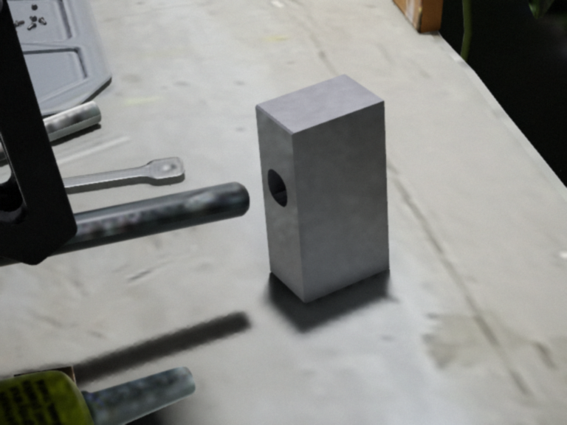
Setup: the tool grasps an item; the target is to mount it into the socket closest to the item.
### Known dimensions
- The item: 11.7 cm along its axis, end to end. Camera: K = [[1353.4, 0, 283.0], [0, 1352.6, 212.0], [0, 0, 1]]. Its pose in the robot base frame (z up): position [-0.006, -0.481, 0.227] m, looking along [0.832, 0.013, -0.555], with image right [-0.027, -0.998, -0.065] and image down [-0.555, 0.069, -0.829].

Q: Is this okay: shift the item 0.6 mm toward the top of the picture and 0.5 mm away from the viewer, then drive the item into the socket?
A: No. That move goes the wrong way. Tilt the item's rear end 9° toward the bottom of the picture and 4° toward the viewer, pivoting on its leading end. Shift the item 0.6 mm toward the bottom of the picture and 0.5 mm away from the viewer. Then guide it straight in.
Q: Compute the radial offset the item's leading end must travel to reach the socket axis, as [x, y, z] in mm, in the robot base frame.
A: [0.0, 0.0, -0.8]
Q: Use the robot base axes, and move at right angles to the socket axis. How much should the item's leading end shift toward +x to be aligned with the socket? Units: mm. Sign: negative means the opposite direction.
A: 0.0
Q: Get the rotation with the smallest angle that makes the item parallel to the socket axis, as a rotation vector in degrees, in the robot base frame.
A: [-4, -2, 8]
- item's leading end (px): (246, 197)
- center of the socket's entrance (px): (277, 187)
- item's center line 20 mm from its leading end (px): (173, 211)
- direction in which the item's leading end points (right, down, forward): [0.92, -0.19, 0.34]
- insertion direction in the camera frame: [0.86, -0.33, 0.40]
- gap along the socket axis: 9.5 mm
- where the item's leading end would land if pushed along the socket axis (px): (277, 185)
